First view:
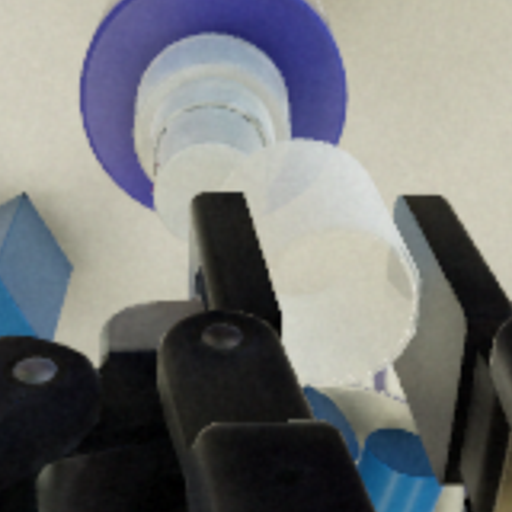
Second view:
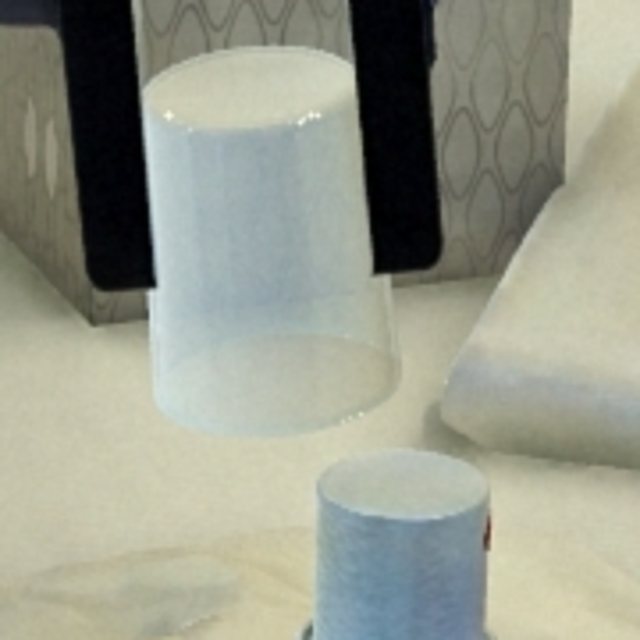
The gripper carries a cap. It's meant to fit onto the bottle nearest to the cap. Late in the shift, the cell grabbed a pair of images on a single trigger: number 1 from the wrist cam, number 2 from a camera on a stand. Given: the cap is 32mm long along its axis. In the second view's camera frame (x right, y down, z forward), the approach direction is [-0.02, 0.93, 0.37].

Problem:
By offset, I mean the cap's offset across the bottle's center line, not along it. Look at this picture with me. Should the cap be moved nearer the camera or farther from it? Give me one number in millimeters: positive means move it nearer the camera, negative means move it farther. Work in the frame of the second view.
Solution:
-1.3 mm
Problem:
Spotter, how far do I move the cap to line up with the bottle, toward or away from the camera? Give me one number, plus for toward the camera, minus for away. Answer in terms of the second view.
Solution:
-1.3 mm
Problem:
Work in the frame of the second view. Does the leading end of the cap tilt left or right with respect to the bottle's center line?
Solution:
right
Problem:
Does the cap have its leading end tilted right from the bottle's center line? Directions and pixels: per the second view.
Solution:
yes
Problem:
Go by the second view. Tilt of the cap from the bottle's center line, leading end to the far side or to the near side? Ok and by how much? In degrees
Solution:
3 degrees to the far side
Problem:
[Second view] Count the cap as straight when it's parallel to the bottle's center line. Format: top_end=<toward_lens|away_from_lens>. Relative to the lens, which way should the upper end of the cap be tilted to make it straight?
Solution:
top_end=away_from_lens
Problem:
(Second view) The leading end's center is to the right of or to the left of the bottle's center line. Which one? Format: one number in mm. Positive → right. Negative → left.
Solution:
-12.6
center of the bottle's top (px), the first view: (209, 196)
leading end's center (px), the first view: (297, 221)
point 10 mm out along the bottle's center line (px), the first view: (208, 221)
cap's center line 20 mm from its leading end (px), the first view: (321, 273)
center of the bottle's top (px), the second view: (403, 481)
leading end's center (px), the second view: (278, 383)
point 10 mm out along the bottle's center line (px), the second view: (407, 387)
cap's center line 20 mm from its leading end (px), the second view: (260, 195)
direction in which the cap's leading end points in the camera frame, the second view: [0.10, 0.91, 0.41]
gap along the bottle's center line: 10.5 mm
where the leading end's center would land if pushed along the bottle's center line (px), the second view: (275, 481)
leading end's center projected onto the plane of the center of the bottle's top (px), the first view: (294, 195)
